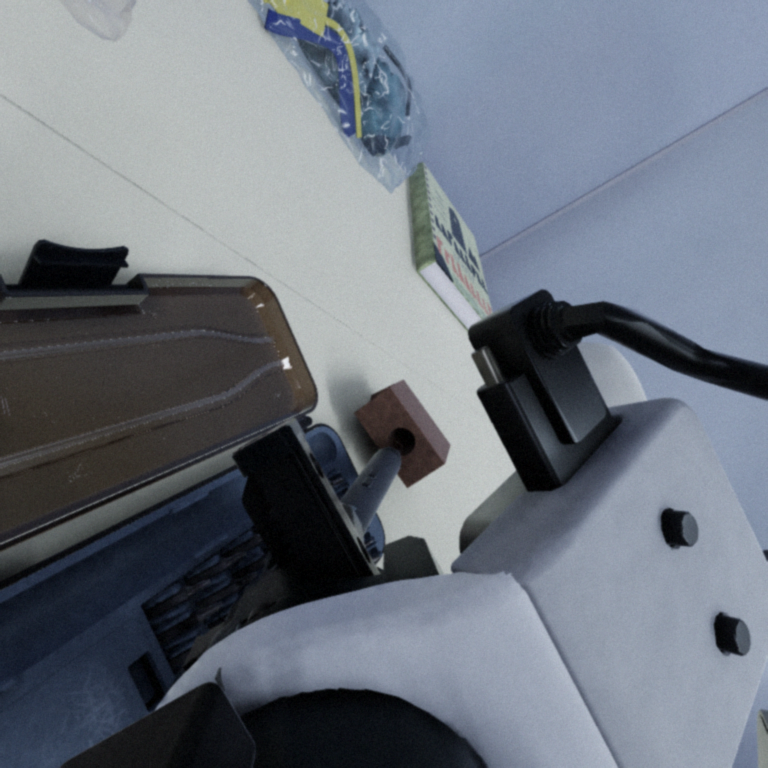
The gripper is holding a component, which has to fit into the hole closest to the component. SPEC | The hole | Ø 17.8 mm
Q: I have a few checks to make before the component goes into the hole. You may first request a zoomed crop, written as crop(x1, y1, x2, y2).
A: crop(340, 390, 440, 490)
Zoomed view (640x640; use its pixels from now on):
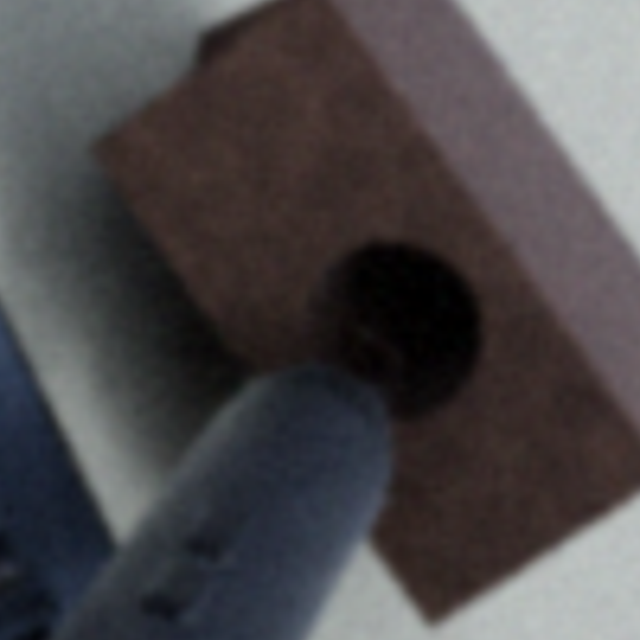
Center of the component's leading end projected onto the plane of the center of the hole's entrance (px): [361, 364]
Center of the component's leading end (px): [357, 369]
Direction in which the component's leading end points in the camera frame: [0.25, -0.21, 0.95]
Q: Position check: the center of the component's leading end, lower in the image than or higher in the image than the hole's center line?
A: Lower
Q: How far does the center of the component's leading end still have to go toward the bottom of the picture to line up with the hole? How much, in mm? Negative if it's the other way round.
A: -3.4
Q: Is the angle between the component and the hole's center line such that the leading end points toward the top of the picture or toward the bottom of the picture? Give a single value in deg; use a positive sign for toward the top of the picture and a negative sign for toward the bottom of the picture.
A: 6.0
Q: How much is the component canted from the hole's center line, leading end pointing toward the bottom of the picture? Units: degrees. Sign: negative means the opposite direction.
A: -6.0
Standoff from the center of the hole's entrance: 1.9 mm
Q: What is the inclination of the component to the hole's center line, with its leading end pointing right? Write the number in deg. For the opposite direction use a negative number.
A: 1.7
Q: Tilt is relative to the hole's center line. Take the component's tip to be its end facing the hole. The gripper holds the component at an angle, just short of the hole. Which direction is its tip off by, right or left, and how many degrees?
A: Right, 1.7 degrees
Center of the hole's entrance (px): [391, 331]
